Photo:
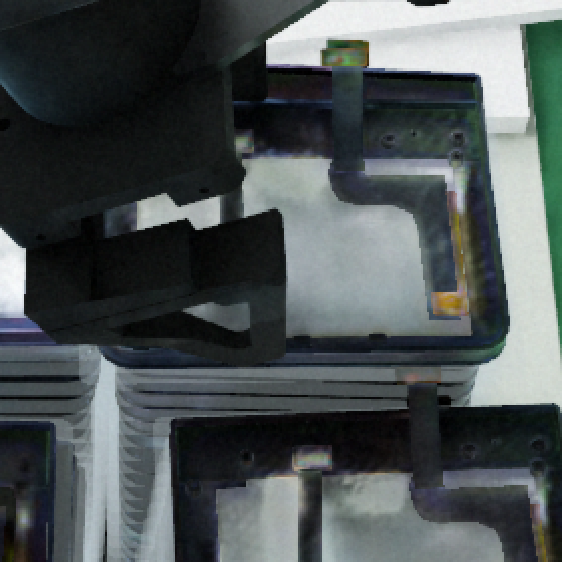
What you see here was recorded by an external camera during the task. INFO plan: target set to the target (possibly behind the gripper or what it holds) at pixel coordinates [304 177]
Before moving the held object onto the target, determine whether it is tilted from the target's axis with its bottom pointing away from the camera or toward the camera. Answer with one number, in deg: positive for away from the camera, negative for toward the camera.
1
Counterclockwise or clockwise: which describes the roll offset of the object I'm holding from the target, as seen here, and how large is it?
Counterclockwise, 2°.
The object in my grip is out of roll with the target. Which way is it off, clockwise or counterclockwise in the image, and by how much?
Counterclockwise, by 2°.
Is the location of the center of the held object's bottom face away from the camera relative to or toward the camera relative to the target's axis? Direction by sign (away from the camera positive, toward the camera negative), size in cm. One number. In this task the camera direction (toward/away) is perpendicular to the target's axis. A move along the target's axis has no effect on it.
-3.37
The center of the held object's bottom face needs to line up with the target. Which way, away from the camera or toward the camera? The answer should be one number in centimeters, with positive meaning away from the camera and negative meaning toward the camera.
3.37
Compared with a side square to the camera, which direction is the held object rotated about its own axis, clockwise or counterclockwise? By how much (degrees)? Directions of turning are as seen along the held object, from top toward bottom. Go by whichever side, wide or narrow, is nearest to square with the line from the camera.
11° counterclockwise
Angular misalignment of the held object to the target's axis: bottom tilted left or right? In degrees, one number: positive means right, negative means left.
1
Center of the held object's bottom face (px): (295, 236)
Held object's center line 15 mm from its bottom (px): (300, 208)
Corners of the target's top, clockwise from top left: (114, 55), (483, 71), (504, 305), (108, 292)
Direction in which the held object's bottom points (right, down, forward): [-0.09, 0.49, 0.87]
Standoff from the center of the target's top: 1.51 cm
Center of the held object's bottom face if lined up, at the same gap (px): (309, 148)
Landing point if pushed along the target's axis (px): (290, 264)
